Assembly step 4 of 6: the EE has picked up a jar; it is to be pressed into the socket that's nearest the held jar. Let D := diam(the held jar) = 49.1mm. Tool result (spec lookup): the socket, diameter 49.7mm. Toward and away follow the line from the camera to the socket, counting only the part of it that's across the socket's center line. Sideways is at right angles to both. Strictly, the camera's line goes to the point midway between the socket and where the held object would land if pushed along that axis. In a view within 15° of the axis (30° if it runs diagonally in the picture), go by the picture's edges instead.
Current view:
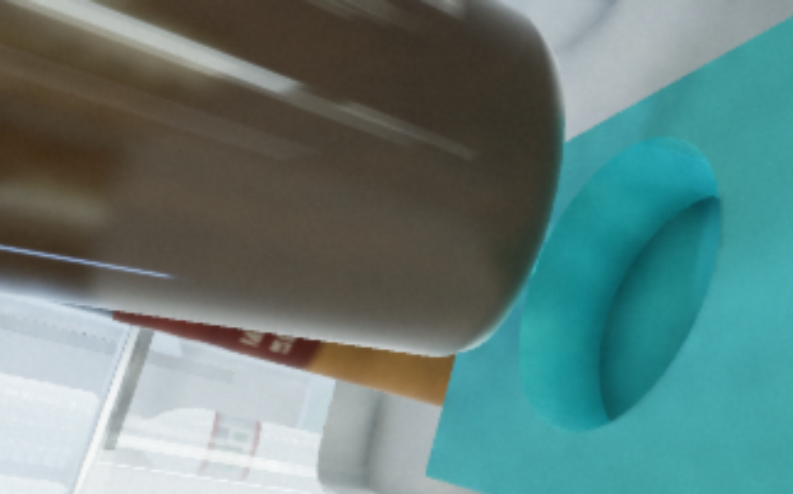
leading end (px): (491, 199)
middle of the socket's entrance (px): (602, 282)
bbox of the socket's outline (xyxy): [519, 137, 720, 432]
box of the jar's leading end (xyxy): [433, 35, 575, 350]
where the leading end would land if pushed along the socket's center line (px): (595, 252)
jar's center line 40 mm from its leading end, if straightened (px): (176, 39)
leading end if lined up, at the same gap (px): (494, 231)
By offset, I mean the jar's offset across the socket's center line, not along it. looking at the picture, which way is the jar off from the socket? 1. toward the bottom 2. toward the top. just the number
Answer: 2
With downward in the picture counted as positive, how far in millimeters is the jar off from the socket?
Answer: -4.0 mm
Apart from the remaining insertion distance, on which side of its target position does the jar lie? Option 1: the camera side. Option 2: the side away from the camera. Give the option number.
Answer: 2
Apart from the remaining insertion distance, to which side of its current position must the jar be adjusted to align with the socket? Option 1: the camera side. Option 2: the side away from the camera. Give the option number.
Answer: 1
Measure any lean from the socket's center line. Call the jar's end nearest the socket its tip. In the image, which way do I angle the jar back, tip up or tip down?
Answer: Tip down
